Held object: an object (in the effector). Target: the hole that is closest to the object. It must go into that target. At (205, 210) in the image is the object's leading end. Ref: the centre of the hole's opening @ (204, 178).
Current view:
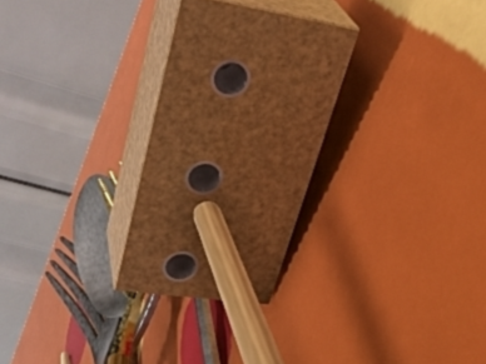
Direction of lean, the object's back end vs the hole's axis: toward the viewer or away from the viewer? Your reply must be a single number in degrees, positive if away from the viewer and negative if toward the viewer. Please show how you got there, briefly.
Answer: Leading end at (205, 210)
30 mm back along its center line: (247, 319)
If it were straight, that would be at (234, 305)
The difference has a component of 18.0 px away from the viewer
At about 4.79 px/mm, that's 18.0 / 4.79 = 3.8 mm
Its back end leans asin(3.8 / 30) = 7° that way, so its leading end points toward the viewer
=> 7
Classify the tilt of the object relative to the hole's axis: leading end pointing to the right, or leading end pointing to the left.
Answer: Left
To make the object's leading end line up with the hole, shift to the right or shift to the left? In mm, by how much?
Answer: 1.6 mm right
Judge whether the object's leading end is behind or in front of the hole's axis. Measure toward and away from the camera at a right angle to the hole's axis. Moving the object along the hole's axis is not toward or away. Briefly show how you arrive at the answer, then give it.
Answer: Leading end at (205, 210), hole at (204, 178)
Gap along the axis ≈ 5.6 mm
Pushed straight in, it lands at (201, 195)
Its miss has a component of 15.5 px away from the viewer
Scale that way ≈ 4.47 px/mm
Offset = 15.5 / 4.47 = 3.5 mm
=> Behind
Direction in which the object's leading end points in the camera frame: [-0.30, -0.61, 0.74]
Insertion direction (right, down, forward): [-0.24, -0.53, 0.82]
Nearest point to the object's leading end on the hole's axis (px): (208, 192)
